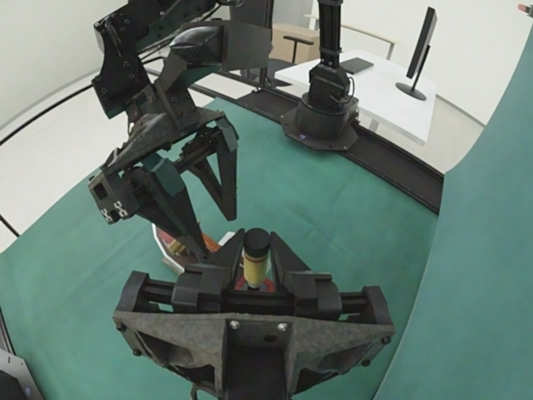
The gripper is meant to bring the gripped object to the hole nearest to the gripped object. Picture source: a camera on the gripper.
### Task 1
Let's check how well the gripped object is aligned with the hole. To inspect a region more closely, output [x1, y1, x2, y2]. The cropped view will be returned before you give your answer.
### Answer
[190, 240, 290, 340]
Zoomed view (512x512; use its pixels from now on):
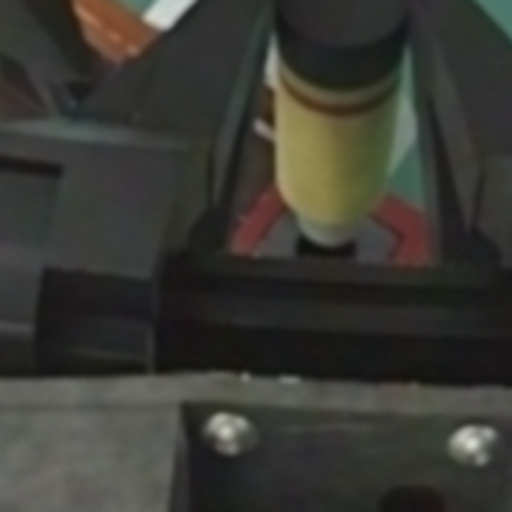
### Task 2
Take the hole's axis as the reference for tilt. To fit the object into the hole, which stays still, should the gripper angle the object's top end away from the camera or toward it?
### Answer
Angle the top end 6.2 degrees toward the camera.
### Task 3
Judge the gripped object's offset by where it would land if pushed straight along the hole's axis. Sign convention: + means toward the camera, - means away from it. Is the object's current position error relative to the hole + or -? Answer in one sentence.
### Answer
The error is +.
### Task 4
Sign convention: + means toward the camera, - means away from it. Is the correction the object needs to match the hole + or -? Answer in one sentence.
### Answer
The correction is -.
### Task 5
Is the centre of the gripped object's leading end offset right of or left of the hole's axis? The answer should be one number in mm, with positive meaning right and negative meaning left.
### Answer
0.4
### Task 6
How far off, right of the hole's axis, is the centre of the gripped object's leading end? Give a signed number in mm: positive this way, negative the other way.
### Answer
0.4
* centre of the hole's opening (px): [326, 251]
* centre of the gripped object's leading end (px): [331, 221]
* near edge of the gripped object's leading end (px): [328, 248]
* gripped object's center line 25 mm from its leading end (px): [334, 165]
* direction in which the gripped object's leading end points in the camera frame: [-0.06, 0.72, 0.69]
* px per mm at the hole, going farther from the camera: 4.0
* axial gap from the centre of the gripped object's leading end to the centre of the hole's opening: 27.0 mm
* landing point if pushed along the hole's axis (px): [327, 260]
